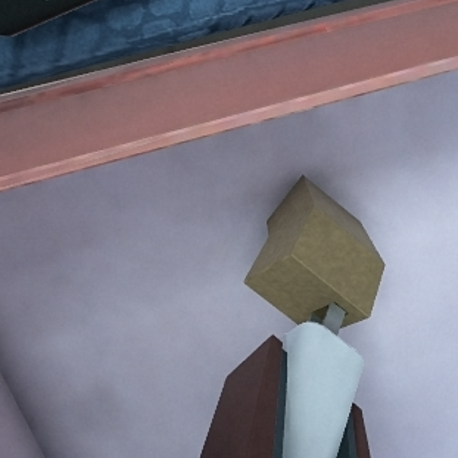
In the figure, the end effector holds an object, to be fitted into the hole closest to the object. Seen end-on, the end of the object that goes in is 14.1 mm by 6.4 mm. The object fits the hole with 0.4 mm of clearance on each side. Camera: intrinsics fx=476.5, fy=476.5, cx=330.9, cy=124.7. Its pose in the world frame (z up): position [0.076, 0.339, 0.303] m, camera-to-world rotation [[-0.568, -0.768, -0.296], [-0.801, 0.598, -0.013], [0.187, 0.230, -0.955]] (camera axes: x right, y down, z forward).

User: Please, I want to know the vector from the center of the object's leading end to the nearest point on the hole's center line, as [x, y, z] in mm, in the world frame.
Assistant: [-1.5, 0.9, -0.8]
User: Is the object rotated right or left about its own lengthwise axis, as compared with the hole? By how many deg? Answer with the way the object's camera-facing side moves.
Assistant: Left, 5°
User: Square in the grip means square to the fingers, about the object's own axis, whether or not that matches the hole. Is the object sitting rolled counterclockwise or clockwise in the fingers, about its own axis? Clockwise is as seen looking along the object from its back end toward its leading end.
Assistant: Counterclockwise
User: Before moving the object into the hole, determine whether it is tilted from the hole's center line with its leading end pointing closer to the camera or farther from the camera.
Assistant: Farther
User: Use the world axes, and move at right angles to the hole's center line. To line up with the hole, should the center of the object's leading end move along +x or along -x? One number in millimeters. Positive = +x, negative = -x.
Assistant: -1.5
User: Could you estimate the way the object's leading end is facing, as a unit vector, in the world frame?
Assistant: [-0.01, -0.59, -0.81]
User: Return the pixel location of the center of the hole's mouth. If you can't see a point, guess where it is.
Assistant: [329, 313]
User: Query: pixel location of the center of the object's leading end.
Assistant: [328, 313]
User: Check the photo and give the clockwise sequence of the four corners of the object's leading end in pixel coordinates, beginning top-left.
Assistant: [311, 314], [332, 301], [346, 311], [324, 324]
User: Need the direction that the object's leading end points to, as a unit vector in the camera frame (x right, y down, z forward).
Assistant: [0.33, -0.53, 0.78]
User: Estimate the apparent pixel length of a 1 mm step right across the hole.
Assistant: 2.8
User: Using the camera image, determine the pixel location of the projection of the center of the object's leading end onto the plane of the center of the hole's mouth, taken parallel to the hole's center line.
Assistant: [329, 310]
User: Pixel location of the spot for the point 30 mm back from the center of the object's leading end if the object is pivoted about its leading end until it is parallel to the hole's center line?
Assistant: [296, 397]
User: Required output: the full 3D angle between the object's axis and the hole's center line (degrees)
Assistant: 3°
